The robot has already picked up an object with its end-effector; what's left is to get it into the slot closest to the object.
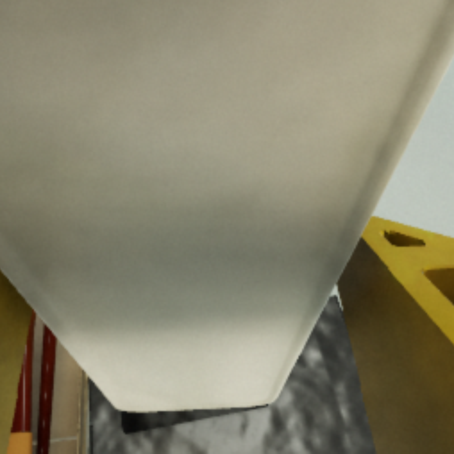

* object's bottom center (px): (194, 397)
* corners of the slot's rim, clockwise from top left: (120, 405), (264, 377), (271, 406), (122, 435)
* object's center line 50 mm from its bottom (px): (190, 363)
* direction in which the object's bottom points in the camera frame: [0.05, 0.62, 0.79]
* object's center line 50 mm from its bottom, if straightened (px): (190, 351)
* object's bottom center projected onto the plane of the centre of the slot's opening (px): (196, 413)
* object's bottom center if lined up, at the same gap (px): (193, 389)

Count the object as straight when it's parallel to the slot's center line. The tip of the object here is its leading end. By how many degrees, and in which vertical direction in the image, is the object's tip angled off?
4° up

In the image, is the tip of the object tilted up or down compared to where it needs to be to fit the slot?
up

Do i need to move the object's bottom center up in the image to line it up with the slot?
yes

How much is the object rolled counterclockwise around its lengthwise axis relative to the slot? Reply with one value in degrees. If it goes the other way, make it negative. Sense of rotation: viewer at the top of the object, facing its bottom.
-7

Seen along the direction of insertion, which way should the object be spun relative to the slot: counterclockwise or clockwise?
It should be spun counterclockwise.
